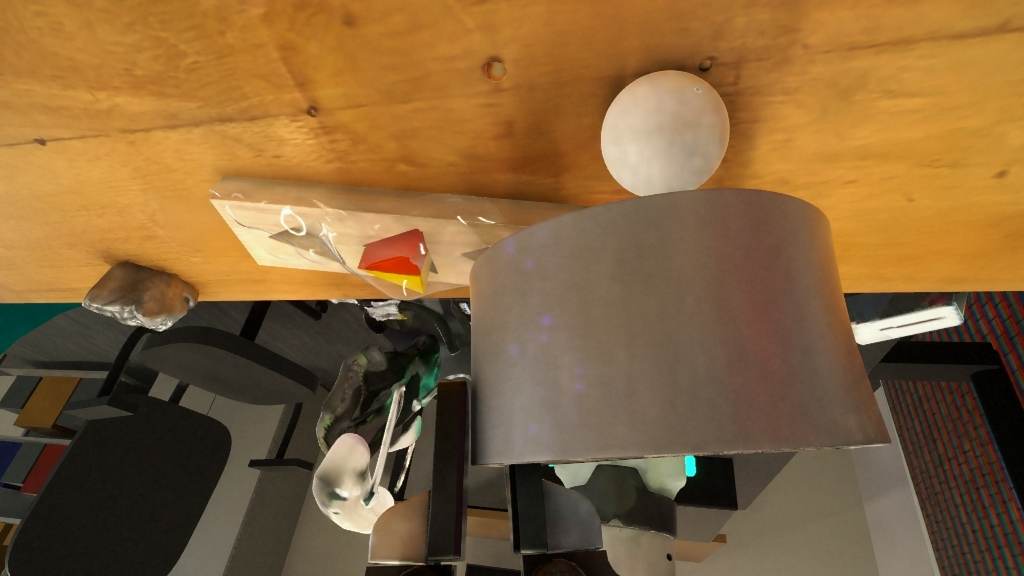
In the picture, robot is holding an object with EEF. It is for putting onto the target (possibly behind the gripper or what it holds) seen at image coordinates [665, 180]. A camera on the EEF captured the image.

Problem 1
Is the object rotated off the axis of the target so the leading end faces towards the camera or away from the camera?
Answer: Towards
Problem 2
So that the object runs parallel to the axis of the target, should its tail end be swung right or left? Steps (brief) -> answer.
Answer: Leading end at (637, 273)
30 mm back along its center line: (653, 382)
If it were straight, that would be at (638, 375)
The difference has a component of 14.0 px right
At about 4.15 px/mm, that's 14.0 / 4.15 = 3.4 mm
Its tail end leans asin(3.4 / 30) = 7° that way, so its leading end points left
Answer: Left
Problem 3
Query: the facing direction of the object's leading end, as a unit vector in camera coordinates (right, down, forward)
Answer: [-0.06, -0.94, 0.33]
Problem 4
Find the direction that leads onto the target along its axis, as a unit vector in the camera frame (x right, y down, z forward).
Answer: [0.12, -0.84, 0.52]
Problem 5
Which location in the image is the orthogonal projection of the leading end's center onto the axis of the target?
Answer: (670, 271)
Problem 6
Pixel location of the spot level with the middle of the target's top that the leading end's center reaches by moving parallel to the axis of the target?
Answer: (635, 183)
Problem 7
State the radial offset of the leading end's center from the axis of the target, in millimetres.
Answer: 8.7
